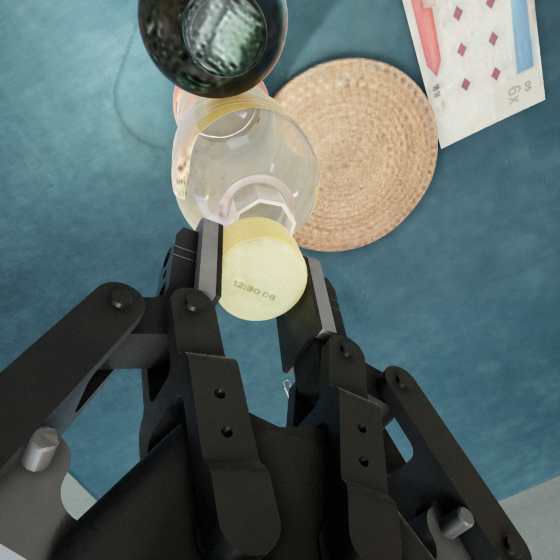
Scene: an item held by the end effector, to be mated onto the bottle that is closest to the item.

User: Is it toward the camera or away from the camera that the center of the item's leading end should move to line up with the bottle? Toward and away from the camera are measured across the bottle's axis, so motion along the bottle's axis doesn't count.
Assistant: away
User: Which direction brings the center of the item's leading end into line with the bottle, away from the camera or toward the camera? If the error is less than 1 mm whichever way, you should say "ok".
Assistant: away
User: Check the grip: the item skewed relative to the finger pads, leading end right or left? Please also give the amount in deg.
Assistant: 0 degrees
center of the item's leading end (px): x=253, y=258
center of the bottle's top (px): x=263, y=229
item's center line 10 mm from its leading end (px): x=258, y=271
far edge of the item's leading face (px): x=265, y=294
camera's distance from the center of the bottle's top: 19.8 cm
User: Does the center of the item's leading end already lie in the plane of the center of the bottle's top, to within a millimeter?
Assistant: no
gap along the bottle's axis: 22.5 mm
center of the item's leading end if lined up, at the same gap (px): x=273, y=257
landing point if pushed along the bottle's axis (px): x=245, y=229
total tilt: 3 degrees
